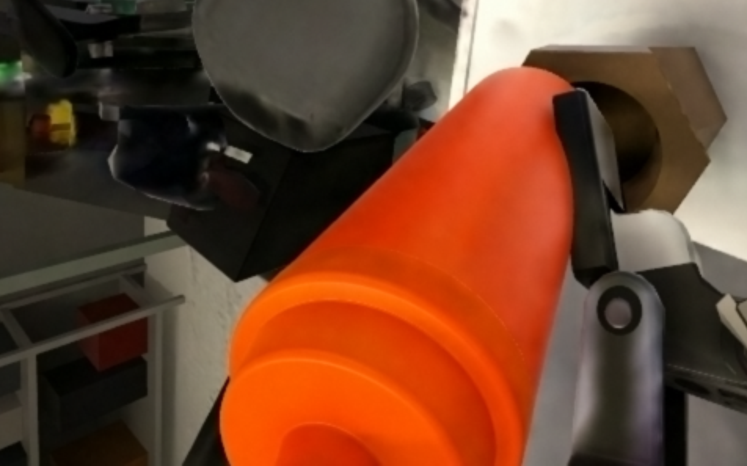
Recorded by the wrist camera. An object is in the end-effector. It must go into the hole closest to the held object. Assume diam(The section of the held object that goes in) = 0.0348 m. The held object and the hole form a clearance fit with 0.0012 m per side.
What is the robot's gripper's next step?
Tilt the object's rear end 9.9 degrees up in the image, pivoting on its leading end. Move the object 1.5 cm right and 0.6 cm down in the image. Then slide it straight in.

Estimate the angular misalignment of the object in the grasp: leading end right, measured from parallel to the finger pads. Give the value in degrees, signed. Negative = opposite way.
0.2
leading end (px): (526, 131)
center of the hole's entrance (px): (586, 153)
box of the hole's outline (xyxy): [515, 81, 662, 224]
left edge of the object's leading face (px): (461, 128)
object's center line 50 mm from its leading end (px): (467, 235)
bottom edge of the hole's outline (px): (585, 224)
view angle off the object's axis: 23.9 degrees

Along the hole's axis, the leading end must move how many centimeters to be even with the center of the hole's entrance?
Hard to tell when looking along the axis: roughly 0 to 1.4 cm. A side view would help.
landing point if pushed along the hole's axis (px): (528, 129)
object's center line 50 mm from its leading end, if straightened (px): (474, 188)
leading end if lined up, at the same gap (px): (586, 156)
